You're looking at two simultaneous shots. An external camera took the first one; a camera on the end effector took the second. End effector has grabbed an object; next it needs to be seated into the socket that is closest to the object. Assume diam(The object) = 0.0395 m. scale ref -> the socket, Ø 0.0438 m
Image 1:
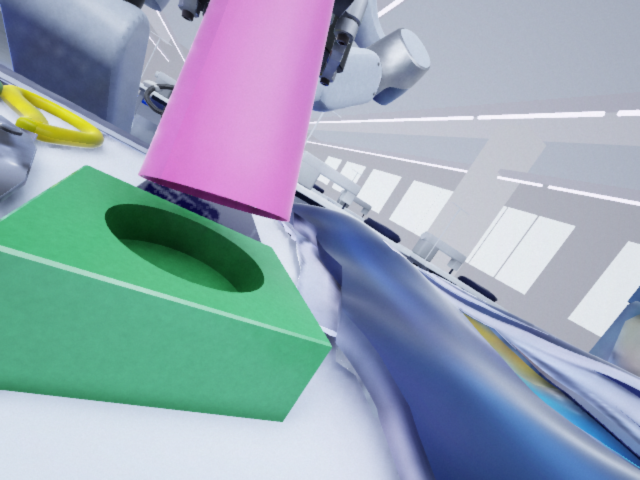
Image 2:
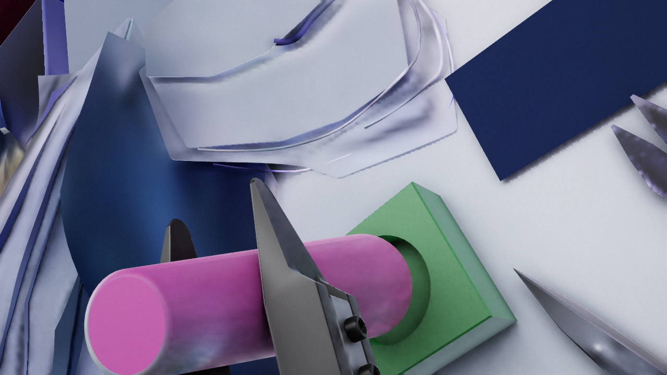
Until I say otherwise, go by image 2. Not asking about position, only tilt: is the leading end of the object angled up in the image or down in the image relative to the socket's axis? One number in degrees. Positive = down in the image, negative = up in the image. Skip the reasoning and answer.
-6.5
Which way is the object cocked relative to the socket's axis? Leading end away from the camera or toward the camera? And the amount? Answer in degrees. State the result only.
away, 17.6°
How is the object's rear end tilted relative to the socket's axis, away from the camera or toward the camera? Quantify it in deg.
toward, 17.6°
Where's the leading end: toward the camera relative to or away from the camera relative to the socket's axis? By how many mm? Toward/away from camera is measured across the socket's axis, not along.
0.0 mm
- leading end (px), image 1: (219, 201)
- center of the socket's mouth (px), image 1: (194, 245)
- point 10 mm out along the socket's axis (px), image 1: (211, 214)
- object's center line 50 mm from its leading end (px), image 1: (270, 28)
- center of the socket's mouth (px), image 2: (381, 289)
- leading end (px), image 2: (361, 285)
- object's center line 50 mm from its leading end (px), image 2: (309, 294)
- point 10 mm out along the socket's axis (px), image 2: (367, 286)
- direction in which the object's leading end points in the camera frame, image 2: [0.36, 0.11, 0.93]
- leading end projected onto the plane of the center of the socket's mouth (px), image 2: (381, 289)
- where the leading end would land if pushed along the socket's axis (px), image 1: (194, 245)
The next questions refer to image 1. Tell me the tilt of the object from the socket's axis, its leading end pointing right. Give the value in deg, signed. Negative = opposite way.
11.8
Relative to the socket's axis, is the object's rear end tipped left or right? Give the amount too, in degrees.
left, 11.8°
